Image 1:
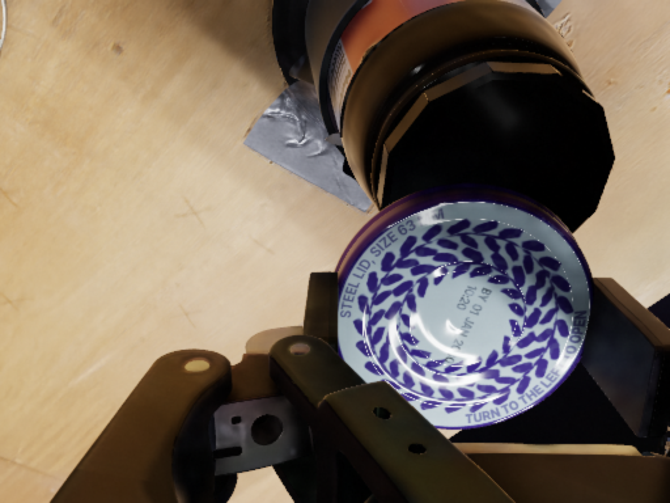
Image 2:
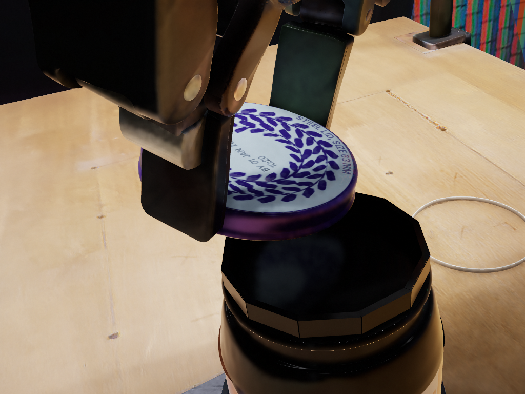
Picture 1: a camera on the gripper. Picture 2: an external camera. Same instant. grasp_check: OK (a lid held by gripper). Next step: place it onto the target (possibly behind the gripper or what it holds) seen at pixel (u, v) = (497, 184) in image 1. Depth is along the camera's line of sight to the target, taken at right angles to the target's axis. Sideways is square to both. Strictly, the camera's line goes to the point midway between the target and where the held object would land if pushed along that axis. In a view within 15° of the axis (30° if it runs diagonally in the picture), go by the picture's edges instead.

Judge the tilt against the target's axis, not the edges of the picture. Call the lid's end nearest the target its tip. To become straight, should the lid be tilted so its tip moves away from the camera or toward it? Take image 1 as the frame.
It should be tilted so its tip moves toward the camera.
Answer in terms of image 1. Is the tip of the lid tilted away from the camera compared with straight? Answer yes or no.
yes
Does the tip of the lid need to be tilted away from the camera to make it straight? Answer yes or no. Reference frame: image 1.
no
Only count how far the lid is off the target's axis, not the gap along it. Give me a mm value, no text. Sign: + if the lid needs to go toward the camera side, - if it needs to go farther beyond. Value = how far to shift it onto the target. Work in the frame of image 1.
20
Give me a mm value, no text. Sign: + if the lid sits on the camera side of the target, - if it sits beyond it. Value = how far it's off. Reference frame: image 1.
-20
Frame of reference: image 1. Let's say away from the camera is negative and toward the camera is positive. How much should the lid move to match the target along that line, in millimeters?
+20 mm
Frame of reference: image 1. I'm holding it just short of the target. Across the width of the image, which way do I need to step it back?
To the right.
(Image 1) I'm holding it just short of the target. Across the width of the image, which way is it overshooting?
To the left.
